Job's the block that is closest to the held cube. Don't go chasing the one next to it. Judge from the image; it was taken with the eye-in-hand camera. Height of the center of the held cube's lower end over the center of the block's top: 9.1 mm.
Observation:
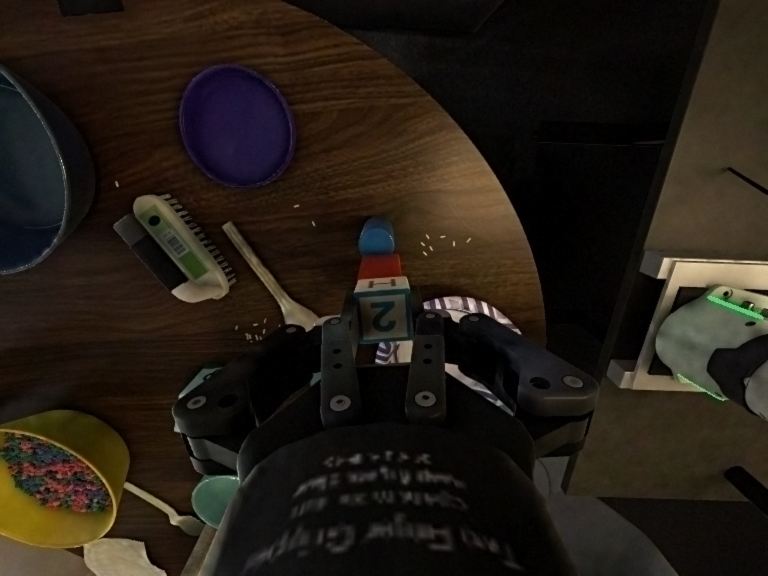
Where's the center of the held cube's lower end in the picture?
x=384, y=300
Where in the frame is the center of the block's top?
x=380, y=299
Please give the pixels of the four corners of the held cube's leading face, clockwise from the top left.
x=357, y=279, x=406, y=275, x=409, y=321, x=362, y=325
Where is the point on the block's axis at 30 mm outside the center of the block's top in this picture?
x=380, y=319
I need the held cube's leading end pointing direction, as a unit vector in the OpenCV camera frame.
[0.00, -0.26, 0.97]
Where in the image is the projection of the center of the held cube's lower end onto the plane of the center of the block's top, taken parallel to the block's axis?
x=384, y=295
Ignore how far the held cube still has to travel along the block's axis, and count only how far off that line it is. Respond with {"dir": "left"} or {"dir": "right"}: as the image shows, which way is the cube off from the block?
{"dir": "right"}
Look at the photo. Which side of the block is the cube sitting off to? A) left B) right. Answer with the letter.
B
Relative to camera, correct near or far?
Far
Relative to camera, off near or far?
Near
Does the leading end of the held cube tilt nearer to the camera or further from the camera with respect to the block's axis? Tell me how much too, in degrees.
6 degrees further
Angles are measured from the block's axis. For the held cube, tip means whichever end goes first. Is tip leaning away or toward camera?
away
